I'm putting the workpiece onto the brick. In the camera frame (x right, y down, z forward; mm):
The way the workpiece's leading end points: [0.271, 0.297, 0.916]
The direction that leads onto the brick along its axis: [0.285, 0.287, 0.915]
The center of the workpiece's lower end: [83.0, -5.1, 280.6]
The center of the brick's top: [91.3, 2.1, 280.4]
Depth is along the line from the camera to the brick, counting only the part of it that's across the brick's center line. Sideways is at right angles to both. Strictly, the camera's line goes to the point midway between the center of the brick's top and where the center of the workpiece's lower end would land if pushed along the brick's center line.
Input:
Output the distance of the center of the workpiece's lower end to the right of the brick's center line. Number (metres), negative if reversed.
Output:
-0.0079
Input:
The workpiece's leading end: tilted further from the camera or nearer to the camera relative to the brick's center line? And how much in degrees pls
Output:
1° nearer
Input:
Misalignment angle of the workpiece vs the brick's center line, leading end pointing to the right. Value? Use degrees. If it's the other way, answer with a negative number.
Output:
-1
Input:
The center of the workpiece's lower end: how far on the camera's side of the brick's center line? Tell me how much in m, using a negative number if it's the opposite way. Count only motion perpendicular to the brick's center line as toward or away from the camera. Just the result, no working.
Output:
-0.0063
